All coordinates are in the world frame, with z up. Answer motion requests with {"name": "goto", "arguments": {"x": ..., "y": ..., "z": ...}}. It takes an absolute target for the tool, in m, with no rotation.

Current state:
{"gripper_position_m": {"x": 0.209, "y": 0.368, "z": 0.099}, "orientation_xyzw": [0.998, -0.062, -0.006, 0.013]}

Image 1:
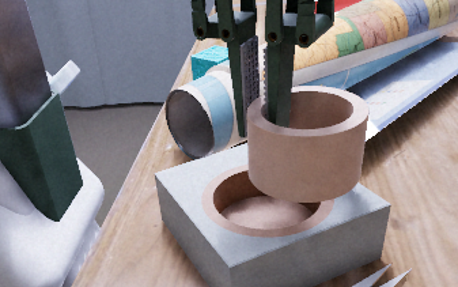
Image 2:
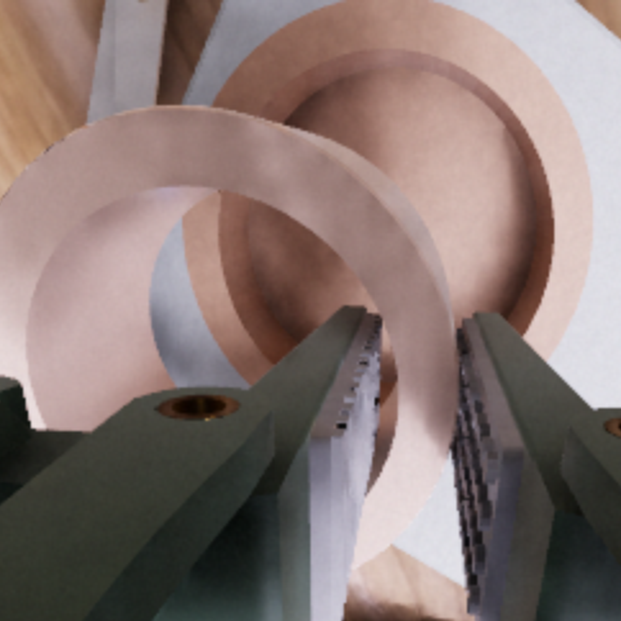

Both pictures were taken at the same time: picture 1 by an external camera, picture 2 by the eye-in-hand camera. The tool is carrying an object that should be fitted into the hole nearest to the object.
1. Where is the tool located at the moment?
{"x": 0.209, "y": 0.368, "z": 0.099}
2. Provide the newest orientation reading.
[0.998, -0.062, -0.006, 0.013]
